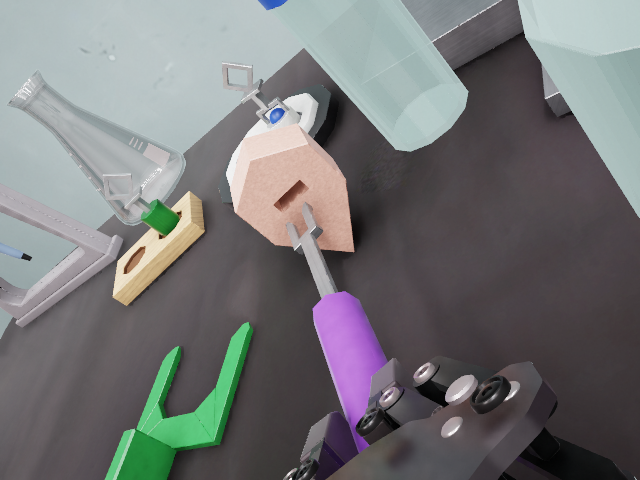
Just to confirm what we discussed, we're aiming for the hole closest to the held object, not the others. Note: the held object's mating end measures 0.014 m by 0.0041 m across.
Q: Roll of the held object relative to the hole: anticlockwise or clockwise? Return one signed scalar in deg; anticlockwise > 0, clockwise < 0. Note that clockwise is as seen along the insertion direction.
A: 7
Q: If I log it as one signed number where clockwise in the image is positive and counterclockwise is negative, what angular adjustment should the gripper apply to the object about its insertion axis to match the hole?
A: 7°
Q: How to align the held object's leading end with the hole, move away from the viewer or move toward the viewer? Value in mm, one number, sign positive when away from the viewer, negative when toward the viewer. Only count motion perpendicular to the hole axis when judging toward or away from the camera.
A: -8
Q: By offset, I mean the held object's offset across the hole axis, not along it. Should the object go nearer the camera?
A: Yes
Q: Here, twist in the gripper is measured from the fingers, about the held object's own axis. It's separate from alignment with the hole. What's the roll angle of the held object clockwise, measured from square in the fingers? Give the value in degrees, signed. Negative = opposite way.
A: -7
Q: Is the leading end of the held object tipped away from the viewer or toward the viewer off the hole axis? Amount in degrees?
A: 0°
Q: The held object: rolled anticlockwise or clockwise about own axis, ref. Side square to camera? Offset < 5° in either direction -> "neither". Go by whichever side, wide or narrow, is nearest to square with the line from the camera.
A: anticlockwise
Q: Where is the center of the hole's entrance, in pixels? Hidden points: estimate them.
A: [291, 196]
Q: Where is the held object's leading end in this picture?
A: [298, 215]
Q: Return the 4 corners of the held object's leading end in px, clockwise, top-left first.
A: [305, 201], [312, 206], [291, 229], [284, 224]
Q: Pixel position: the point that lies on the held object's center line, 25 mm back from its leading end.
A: [310, 244]
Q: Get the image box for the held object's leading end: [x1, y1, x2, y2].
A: [284, 201, 312, 229]
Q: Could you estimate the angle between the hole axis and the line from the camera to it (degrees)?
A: 28
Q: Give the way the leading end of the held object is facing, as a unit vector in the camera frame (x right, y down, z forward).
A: [-0.22, -0.51, 0.83]
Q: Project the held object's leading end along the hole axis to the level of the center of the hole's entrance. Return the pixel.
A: [297, 212]
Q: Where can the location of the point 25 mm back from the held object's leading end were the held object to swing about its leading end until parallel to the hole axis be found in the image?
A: [310, 244]
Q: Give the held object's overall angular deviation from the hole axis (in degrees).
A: 1
